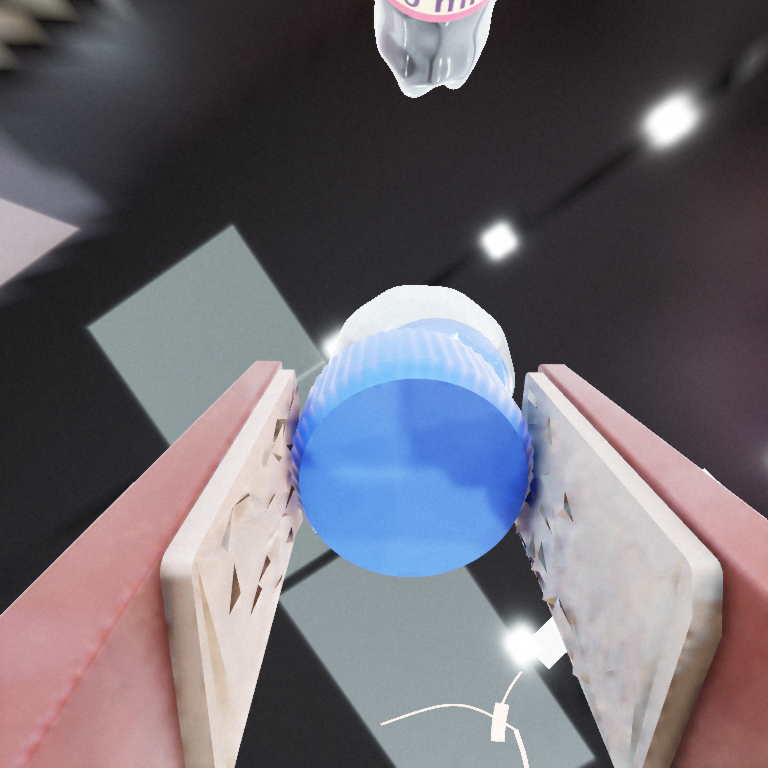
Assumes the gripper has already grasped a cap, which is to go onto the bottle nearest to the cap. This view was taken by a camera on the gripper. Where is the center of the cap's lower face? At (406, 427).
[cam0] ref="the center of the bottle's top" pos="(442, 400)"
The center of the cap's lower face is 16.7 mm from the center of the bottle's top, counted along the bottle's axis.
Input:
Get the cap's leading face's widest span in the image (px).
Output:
205 px
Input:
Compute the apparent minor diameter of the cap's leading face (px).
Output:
185 px
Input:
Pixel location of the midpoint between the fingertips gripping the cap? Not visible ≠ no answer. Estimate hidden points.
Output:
(408, 443)
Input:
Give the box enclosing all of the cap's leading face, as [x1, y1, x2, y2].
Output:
[304, 327, 508, 513]
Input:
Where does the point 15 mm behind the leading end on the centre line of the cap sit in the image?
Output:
(413, 481)
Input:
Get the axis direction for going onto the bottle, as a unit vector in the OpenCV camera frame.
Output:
[0.02, -0.07, 1.00]
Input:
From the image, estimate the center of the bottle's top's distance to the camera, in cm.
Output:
9.1 cm
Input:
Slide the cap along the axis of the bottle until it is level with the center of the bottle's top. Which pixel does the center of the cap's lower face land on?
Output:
(404, 413)
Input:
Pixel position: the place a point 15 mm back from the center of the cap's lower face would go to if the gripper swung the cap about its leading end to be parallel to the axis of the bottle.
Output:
(409, 446)
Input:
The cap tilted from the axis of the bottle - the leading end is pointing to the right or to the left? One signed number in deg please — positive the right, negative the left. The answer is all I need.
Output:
-2
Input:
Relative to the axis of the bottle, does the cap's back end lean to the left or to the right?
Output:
Right
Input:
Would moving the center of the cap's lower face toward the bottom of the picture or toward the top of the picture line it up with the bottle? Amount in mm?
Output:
Up, 2.3 mm
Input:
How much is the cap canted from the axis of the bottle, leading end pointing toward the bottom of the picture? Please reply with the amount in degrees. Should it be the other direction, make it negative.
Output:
-17
